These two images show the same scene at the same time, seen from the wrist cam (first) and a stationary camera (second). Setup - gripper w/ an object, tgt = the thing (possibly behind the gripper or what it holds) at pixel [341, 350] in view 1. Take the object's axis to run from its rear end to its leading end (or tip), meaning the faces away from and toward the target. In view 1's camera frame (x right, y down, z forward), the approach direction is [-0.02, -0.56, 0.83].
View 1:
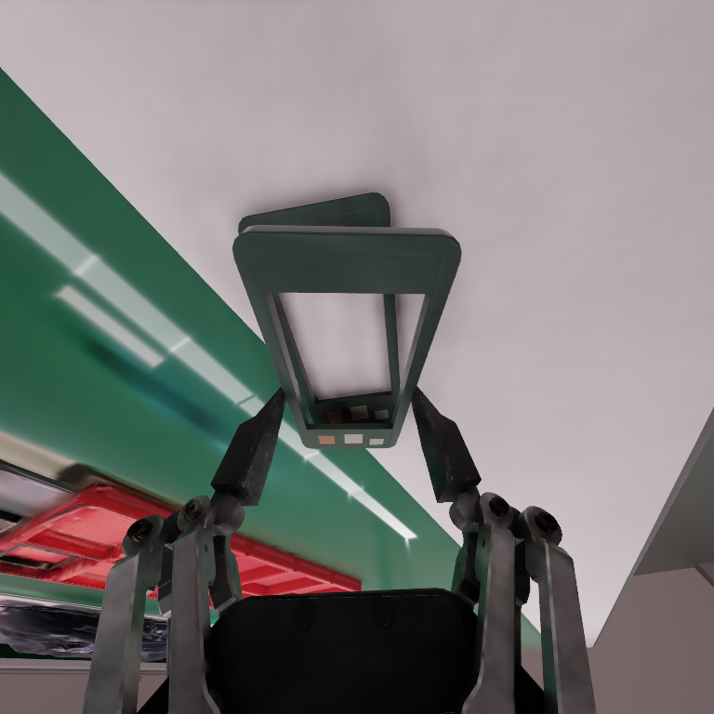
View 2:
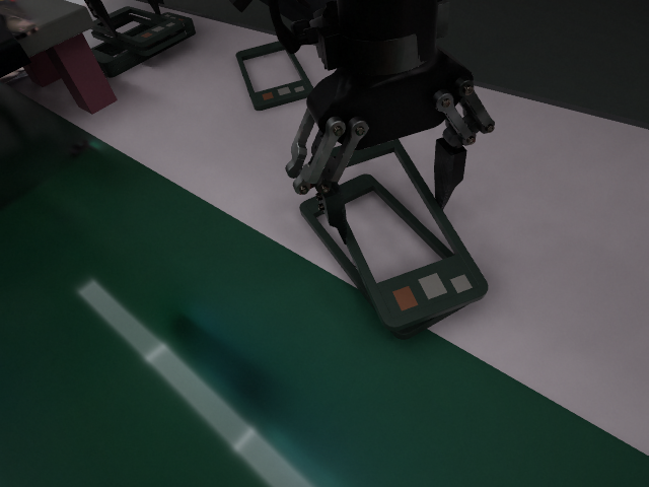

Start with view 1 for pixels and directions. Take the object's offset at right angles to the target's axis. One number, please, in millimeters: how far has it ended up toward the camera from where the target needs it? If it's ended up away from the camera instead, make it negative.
-5.9 mm

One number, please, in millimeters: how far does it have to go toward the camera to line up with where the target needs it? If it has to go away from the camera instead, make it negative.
+5.9 mm

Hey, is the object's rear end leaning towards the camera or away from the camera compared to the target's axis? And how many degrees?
12° away

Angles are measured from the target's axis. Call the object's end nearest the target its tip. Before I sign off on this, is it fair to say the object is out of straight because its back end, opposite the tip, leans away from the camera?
Yes

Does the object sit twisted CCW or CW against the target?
It sits twisted 10° CW.

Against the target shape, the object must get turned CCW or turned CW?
CCW

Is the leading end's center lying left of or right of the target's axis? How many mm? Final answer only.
5.7 mm right

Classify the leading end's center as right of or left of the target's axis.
Right

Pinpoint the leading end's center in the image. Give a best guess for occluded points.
(349, 381)

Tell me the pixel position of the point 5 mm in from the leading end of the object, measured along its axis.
(349, 388)

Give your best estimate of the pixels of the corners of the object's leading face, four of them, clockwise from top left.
(231, 224), (463, 228), (394, 440), (305, 440)

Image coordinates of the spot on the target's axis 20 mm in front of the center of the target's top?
(340, 367)

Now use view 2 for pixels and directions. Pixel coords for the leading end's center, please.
(389, 220)

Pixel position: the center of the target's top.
(381, 240)

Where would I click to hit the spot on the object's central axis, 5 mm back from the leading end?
(390, 217)

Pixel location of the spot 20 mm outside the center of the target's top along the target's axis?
(380, 223)

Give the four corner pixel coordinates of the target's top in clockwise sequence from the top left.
(295, 203), (368, 170), (490, 286), (400, 338)

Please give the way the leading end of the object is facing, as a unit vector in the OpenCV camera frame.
[0.08, 0.52, 0.85]

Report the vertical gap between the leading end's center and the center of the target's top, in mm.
25.5

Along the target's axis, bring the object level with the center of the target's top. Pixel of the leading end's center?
(390, 243)

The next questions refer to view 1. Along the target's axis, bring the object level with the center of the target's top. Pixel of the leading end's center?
(349, 357)

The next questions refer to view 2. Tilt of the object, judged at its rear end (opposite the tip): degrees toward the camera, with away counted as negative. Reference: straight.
11°

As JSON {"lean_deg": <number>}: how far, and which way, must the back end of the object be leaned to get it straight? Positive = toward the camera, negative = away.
{"lean_deg": -11}
